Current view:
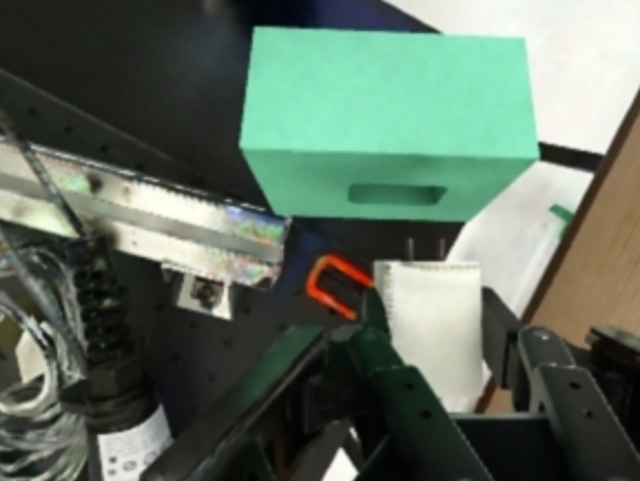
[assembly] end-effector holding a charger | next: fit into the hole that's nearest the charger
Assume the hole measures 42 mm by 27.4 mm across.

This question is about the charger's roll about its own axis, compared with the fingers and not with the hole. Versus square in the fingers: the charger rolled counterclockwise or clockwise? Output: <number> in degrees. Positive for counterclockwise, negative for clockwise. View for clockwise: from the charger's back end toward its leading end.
-6.4
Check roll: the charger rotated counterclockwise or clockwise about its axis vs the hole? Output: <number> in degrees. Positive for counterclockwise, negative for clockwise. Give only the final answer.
-6.6
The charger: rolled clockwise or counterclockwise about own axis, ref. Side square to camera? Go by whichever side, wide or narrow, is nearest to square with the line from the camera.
Clockwise
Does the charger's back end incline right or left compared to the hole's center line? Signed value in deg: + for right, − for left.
-0.4
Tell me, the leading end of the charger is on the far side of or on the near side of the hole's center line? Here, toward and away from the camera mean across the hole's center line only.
Near side
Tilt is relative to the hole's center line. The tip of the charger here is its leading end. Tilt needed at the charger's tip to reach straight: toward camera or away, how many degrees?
Away, 10.6°
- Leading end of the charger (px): (424, 238)
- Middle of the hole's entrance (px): (395, 195)
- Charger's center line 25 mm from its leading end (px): (425, 303)
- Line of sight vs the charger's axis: 87.3°
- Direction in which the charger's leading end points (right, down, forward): [0.01, -0.99, 0.13]
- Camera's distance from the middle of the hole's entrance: 18.5 cm
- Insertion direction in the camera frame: [0.03, -0.95, 0.31]
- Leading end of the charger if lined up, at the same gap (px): (395, 246)
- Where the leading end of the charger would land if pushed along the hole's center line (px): (423, 184)
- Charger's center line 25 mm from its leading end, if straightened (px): (426, 303)
